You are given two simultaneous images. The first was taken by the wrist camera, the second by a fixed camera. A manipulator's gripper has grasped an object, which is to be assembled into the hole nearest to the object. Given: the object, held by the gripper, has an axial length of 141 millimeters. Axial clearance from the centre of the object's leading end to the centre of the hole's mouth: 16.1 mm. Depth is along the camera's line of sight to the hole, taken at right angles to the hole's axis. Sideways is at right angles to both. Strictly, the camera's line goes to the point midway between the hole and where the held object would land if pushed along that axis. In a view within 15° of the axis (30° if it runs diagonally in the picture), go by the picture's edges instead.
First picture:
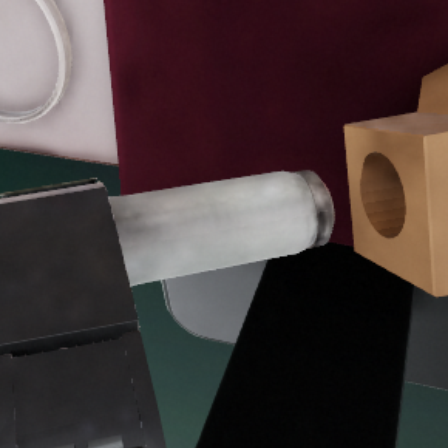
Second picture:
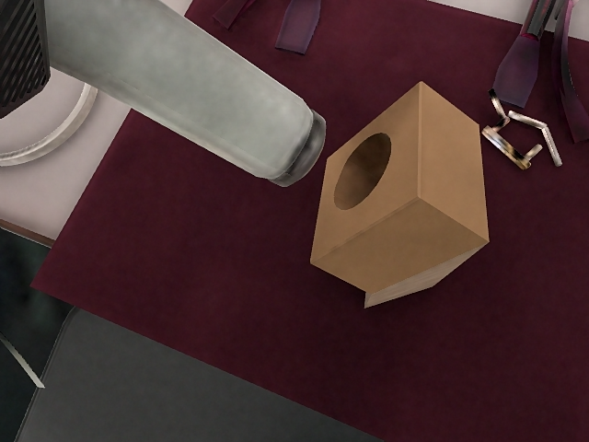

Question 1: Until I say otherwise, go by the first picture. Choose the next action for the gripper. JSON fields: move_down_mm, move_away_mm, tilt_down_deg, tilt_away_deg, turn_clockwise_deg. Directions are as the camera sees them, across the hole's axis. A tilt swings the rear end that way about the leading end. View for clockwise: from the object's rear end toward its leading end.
{"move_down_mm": -0.2, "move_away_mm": -4.8, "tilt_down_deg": 0, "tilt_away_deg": 1, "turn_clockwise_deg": 0}

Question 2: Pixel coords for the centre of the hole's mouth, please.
(381, 195)

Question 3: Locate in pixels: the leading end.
(322, 206)

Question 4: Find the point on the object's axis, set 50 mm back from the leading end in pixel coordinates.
(160, 234)

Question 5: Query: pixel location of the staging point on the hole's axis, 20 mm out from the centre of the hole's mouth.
(315, 206)

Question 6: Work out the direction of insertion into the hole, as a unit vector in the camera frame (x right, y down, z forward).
[0.98, -0.17, 0.04]

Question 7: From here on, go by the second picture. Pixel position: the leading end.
(307, 156)

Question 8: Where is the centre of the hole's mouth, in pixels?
(360, 171)

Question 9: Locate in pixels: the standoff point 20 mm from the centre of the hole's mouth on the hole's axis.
(306, 137)

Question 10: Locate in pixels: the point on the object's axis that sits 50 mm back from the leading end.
(149, 57)

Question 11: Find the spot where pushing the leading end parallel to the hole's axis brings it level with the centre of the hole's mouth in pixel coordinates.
(350, 182)

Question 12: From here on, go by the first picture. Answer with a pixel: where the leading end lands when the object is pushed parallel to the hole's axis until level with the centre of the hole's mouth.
(373, 197)

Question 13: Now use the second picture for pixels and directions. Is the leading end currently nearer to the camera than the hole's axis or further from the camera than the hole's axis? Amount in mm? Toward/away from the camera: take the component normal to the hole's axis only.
Further, 2.1 mm

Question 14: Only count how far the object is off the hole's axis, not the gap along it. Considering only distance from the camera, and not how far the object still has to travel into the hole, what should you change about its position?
Move it closer to the camera
